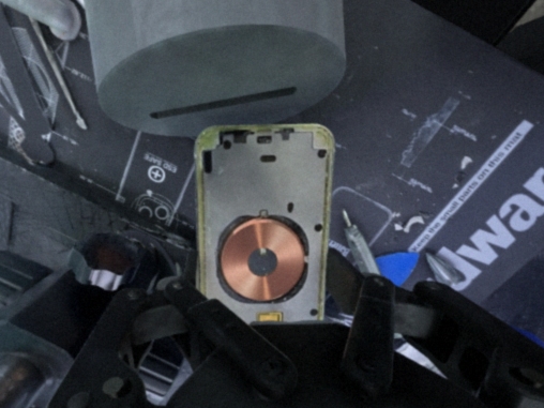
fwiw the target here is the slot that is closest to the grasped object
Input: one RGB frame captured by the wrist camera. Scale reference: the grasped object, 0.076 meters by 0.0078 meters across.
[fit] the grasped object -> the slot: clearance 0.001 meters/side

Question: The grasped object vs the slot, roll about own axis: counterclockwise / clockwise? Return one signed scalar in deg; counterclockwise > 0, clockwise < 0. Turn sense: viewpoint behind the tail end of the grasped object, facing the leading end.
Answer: -9.1

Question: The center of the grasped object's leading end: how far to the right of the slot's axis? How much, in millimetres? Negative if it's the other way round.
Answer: 22

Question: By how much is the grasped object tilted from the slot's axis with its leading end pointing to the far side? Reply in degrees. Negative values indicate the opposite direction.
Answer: -4.9

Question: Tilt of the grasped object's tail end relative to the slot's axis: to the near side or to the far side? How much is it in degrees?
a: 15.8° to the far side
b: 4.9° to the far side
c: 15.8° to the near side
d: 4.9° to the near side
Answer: b

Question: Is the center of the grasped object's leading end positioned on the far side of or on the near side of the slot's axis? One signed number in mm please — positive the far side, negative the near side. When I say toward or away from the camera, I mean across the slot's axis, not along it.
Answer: 4

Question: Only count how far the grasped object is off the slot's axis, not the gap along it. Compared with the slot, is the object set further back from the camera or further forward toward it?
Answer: Further back

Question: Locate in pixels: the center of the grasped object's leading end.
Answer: [264, 125]

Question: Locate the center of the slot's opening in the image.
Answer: [220, 104]

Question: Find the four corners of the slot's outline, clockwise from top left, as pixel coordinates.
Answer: [147, 113], [297, 85], [295, 93], [154, 119]

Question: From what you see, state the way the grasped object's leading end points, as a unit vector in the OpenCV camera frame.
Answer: [-0.02, -0.98, -0.20]

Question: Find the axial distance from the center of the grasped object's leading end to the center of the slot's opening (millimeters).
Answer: 13 mm

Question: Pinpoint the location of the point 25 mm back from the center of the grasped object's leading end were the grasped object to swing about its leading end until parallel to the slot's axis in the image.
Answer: [268, 172]

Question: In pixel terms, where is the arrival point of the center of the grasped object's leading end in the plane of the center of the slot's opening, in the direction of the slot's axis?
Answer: [262, 99]

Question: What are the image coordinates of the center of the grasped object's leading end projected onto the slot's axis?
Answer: [222, 129]
